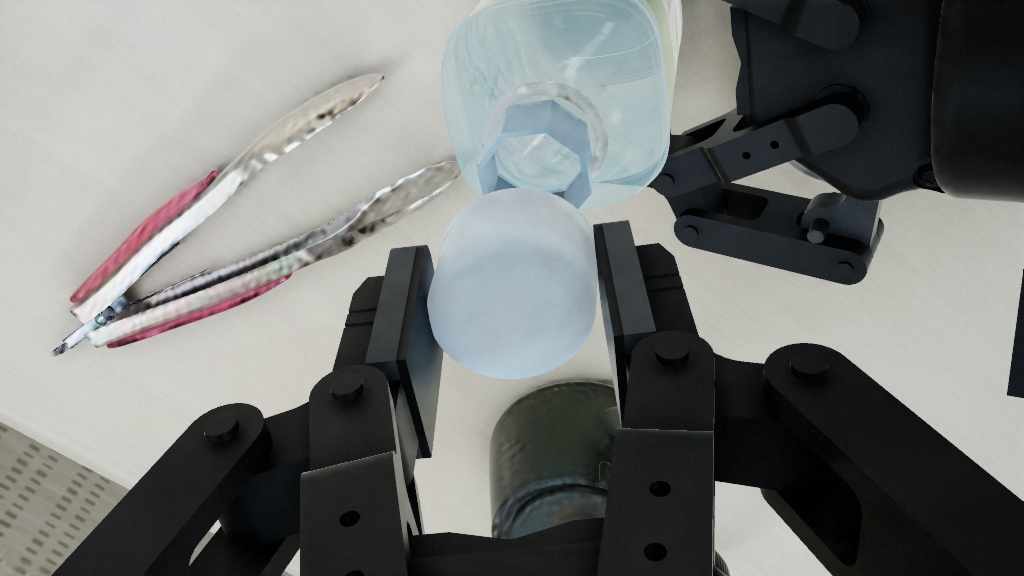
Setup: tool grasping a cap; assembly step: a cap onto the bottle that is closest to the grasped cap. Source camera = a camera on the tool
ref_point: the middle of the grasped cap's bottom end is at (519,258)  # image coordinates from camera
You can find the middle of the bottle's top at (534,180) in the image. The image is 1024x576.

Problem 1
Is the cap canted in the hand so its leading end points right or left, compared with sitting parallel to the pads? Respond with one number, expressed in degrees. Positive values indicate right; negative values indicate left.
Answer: 0
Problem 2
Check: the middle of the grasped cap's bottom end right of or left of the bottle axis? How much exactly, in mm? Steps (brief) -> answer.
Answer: Leading end at (519,258), bottle at (534,180)
Gap along the axis ≈ 34.5 mm
Pushed straight on, it lands at (533,181)
Its miss has a component of 0.9 px left
Scale that way ≈ 4.25 px/mm
Offset = 0.9 / 4.25 = 0.2 mm
Answer: left, 0.2 mm
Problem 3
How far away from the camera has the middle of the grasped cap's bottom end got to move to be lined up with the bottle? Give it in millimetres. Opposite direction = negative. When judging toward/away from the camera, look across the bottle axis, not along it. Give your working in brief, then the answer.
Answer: Leading end at (519,258), bottle at (534,180)
Gap along the axis ≈ 34.5 mm
Pushed straight on, it lands at (533,181)
Its miss has a component of 0.8 px farther from the camera
Scale that way ≈ 3.81 px/mm
Offset = 0.8 / 3.81 = 0.2 mm
Answer: -0.2
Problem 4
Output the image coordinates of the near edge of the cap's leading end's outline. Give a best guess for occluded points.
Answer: (531,187)
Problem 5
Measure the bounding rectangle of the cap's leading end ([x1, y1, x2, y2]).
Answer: [440, 186, 598, 323]
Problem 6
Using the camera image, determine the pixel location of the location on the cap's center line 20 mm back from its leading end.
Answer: (520,313)
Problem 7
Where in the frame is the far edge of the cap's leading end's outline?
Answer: (508,322)
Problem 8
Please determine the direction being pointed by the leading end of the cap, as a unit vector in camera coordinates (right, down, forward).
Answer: [0.00, -0.54, 0.84]
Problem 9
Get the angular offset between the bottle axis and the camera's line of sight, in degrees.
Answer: 27 deg
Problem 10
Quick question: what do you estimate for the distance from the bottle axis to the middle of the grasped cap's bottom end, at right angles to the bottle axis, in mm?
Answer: 0.3 mm
